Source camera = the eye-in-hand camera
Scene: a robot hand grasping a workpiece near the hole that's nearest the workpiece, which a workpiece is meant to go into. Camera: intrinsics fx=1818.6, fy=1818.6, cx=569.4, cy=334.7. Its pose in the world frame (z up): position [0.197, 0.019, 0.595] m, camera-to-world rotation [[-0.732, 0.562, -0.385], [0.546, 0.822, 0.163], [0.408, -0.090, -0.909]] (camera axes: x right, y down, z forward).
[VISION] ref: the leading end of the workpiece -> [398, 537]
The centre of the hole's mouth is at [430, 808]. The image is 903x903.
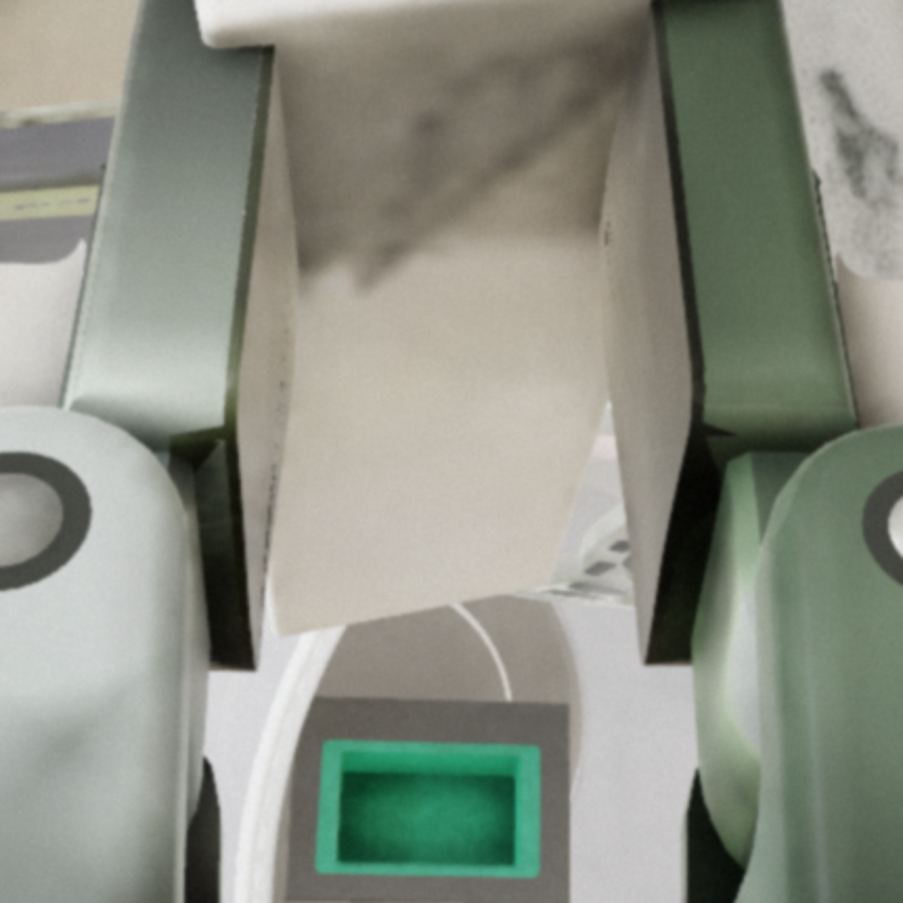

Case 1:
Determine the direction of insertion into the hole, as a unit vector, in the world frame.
[0.00, 0.46, -0.89]
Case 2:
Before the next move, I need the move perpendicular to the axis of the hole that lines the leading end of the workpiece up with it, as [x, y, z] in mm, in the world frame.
[-5.6, 4.2, 2.2]
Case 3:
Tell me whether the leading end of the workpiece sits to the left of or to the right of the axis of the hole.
Left
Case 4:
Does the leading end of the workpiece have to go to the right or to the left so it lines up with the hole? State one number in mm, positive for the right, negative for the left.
7.4
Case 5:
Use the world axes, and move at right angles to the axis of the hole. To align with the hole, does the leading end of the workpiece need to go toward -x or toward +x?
-x
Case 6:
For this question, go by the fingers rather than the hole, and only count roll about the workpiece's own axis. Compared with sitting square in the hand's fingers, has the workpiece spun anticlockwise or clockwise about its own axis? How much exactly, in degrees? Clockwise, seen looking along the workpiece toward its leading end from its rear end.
12.6 deg anticlockwise
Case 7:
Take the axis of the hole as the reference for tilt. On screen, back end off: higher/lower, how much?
Lower, 1.7°
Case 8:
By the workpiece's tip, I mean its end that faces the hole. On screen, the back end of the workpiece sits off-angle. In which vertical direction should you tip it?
Up
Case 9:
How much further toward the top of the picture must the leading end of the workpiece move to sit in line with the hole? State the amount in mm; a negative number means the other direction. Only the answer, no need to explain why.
0.3
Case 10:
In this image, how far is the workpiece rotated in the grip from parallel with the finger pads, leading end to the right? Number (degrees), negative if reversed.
-0.7
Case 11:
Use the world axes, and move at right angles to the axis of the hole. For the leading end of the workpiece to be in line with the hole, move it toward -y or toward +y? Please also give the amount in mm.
4.2 mm +y
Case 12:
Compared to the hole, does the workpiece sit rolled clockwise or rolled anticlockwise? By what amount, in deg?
13.6 deg anticlockwise
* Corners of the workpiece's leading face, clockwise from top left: [246, 487], [515, 439], [551, 586], [273, 641]
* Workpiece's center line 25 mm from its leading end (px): [405, 435]
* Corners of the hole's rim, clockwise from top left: [340, 750], [522, 755], [521, 866], [334, 862]
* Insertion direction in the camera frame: [-0.11, 0.46, 0.88]
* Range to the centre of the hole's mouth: 28.0 cm
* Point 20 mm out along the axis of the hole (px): [435, 774]
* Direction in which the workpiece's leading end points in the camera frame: [-0.11, 0.44, 0.89]
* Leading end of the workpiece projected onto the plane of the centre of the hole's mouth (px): [380, 808]
